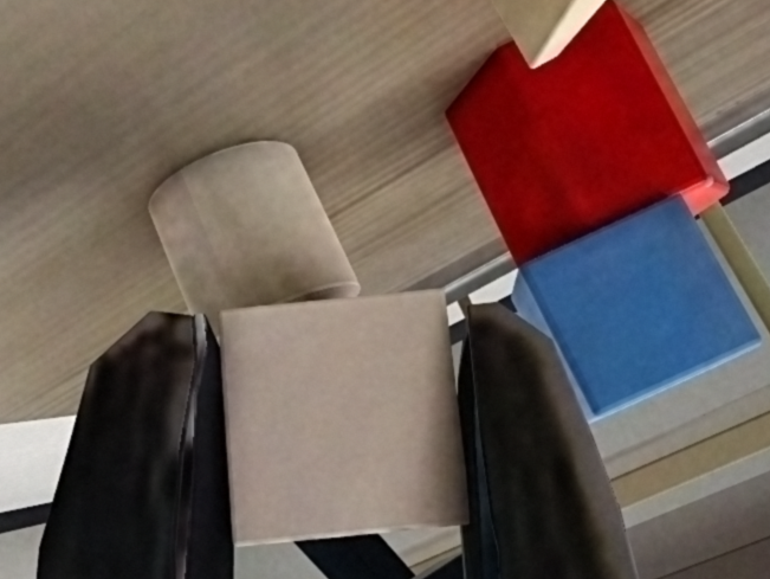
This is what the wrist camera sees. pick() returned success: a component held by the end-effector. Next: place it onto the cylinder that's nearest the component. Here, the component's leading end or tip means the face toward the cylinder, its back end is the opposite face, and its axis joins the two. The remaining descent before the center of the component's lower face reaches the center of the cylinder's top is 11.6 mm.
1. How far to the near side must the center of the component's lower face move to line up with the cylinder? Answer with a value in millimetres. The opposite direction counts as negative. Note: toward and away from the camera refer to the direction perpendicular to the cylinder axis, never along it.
-19.9
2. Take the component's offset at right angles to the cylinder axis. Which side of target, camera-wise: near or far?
Near.
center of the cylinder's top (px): [285, 323]
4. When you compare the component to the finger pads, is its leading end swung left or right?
left
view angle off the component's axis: 79°
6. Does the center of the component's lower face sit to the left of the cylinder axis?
no
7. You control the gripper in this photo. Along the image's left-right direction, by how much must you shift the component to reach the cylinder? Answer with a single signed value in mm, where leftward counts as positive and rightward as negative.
+7.2 mm
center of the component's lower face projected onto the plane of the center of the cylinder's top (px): [312, 279]
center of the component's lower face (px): [341, 344]
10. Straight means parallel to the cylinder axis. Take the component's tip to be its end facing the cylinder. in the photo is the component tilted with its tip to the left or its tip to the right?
right
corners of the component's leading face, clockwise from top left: [216, 309], [445, 286], [423, 367], [273, 382]
